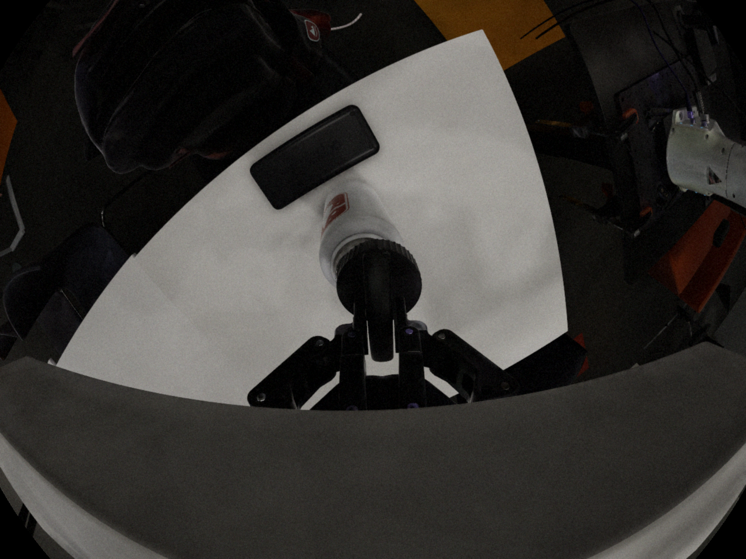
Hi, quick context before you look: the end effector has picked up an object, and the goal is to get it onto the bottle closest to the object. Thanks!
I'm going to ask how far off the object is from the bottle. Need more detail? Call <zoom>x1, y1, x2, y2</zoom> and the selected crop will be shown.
<zoom>290, 190, 450, 350</zoom>
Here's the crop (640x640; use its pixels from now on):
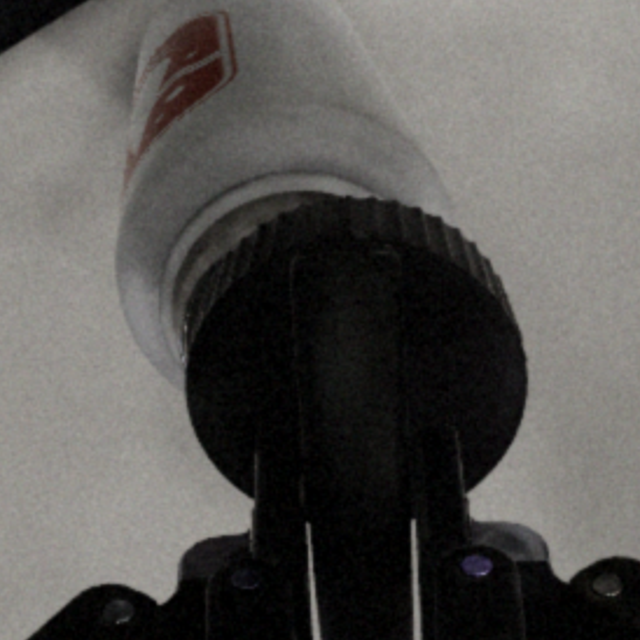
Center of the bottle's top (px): (304, 337)
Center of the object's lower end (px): (355, 340)
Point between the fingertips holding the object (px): (359, 473)
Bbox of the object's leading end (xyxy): [198, 194, 512, 467]
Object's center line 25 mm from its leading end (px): (356, 403)
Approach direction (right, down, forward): [-0.12, -0.49, 0.86]
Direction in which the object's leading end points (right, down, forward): [0.00, -0.51, 0.86]
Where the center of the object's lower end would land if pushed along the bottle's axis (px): (344, 302)
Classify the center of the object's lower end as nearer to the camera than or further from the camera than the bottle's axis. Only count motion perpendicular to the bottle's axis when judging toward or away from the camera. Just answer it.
Nearer
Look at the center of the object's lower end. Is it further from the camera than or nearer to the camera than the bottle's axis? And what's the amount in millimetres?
6.5 mm nearer
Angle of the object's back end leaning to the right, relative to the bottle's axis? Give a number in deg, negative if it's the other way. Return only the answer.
-7
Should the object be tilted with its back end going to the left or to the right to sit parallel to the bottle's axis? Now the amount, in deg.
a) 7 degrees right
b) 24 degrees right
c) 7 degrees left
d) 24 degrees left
a
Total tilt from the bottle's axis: 7 degrees
